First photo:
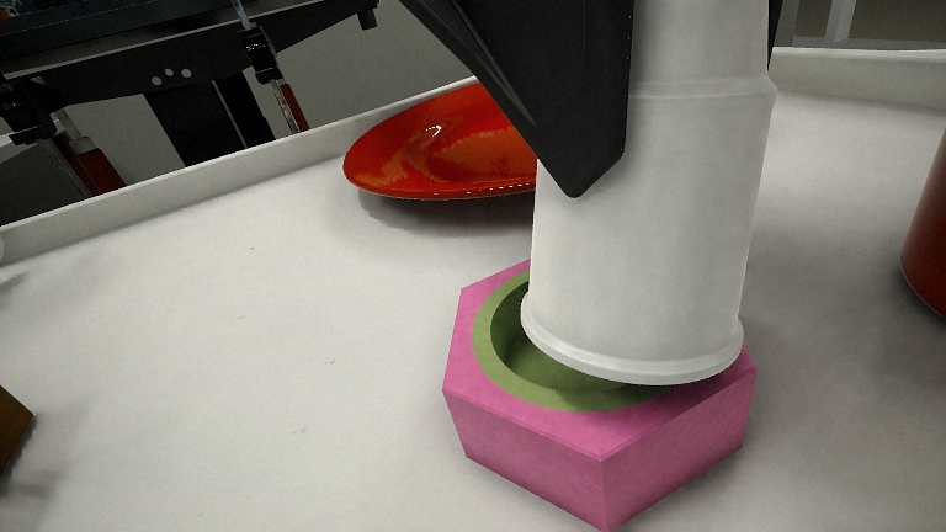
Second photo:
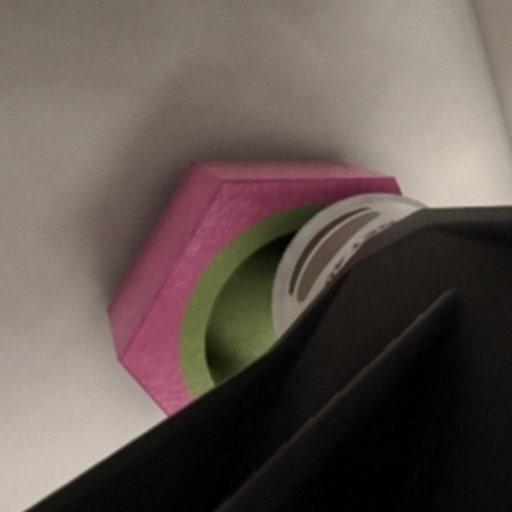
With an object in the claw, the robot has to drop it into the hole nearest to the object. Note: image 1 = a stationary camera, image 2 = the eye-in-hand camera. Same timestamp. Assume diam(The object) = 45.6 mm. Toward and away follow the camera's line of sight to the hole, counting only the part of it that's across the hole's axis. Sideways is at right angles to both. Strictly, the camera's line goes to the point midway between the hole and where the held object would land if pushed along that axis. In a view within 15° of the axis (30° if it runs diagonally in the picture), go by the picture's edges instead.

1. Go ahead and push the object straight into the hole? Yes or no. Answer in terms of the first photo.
No. Tilt the object's tail end 8° left and 11° closer to the camera, pivoting on its leading end. Move the object 10.0 mm left and 10.5 mm farther from the camera. Then slide it straight in.

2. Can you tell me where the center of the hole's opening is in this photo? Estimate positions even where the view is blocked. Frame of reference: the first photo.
(580, 319)

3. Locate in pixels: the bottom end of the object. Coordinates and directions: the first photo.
(623, 320)

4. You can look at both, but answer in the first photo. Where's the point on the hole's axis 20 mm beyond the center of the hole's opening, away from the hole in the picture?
(573, 254)

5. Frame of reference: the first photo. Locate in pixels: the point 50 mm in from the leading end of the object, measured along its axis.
(651, 76)

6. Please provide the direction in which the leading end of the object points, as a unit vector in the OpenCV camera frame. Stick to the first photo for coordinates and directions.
[0.04, 0.91, 0.40]

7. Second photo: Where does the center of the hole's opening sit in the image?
(311, 328)

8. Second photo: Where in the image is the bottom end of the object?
(376, 297)

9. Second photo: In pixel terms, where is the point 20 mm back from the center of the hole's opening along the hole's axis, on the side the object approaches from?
(352, 368)

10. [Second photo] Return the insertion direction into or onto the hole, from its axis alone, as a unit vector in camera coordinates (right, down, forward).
[-0.52, -0.26, 0.82]

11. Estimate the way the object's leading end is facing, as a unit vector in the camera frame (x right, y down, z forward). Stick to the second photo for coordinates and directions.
[-0.35, -0.12, 0.93]

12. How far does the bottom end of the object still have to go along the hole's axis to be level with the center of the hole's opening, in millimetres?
8.5 mm

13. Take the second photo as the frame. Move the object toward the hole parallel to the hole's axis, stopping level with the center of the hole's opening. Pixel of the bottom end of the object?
(358, 284)

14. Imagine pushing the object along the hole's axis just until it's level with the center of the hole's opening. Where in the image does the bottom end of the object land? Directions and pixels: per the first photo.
(624, 347)
